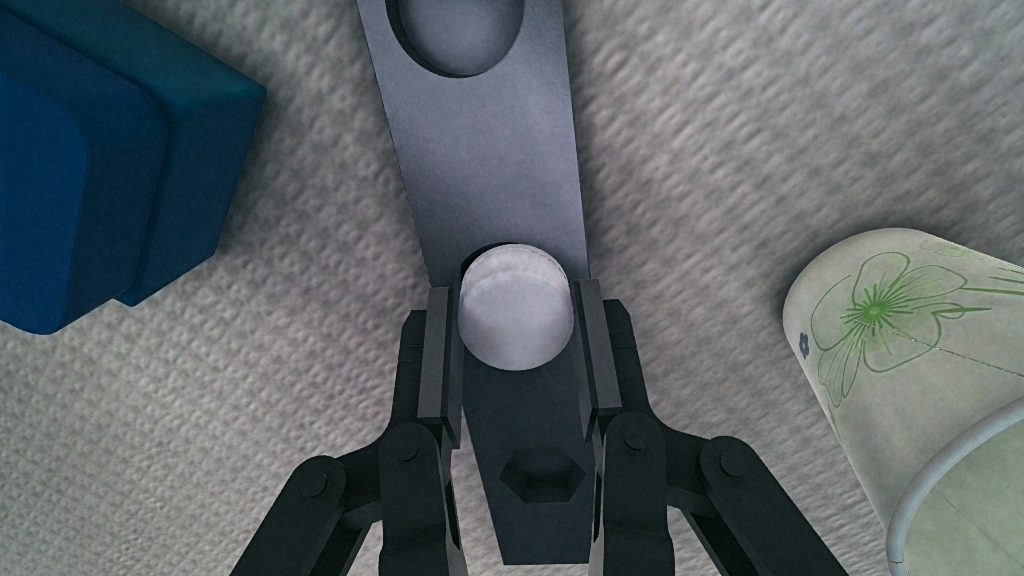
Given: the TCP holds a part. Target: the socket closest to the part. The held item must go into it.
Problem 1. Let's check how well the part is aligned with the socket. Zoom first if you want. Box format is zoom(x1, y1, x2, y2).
zoom(410, 180, 640, 410)
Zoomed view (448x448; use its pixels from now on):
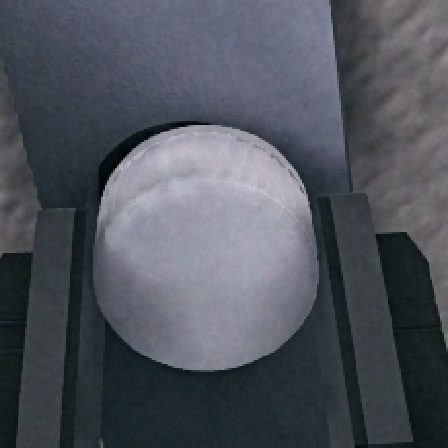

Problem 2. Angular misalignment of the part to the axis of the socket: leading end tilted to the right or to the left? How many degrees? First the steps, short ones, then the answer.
Leading end at [204, 221]
10 mm back along its center line: [205, 253]
If it were straight, that would be at [199, 253]
The difference has a component of 6.2 px to the right
At about 6.97 px/mm, that's 6.2 / 6.97 = 0.9 mm
Its tail end leans asin(0.9 / 10) = 5° that way, so its leading end points to the left
Final answer: left, 5°

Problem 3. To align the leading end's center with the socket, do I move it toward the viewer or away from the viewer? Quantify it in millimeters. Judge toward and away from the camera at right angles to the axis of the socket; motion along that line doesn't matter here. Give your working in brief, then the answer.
Leading end at [204, 221], socket at [191, 219]
Gap along the axis ≈ 1.7 mm
Pushed straight in, it lands at [205, 216]
Its miss has a component of 6.2 px toward the viewer
Scale that way ≈ 5.71 px/mm
Offset = 6.2 / 5.71 = 1.1 mm
Final answer: away, 1.1 mm

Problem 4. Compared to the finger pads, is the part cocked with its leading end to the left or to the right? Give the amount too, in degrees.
0°

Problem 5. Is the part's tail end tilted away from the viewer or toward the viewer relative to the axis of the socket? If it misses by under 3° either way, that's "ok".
ok

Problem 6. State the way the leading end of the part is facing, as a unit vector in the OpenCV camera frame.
[-0.01, -0.45, 0.89]

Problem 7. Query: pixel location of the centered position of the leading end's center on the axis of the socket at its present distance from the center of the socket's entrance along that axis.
[190, 225]

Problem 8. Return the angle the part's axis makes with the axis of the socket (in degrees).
5°
